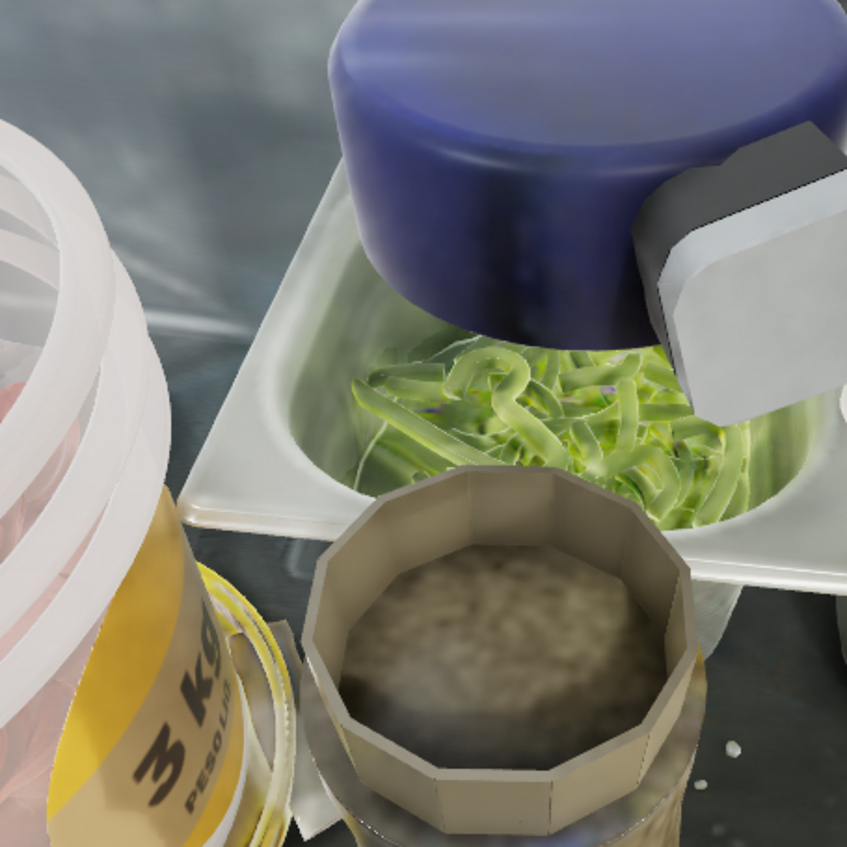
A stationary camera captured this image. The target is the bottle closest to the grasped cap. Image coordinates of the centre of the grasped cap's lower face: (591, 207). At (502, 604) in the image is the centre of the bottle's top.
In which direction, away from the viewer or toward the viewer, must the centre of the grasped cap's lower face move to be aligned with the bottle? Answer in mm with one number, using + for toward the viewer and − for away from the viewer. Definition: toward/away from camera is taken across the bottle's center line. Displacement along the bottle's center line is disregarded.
38.4
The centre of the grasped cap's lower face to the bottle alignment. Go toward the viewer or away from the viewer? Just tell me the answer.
Toward
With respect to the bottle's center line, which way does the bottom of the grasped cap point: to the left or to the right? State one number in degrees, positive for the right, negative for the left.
3
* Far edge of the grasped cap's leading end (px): (588, 95)
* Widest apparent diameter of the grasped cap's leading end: 465 px
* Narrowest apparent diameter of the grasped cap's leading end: 262 px
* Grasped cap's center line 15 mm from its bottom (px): (593, 75)
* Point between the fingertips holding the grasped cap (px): (567, 159)
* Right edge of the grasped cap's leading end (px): (823, 204)
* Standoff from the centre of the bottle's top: 31.0 mm
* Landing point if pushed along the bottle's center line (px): (578, 403)
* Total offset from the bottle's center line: 39.7 mm
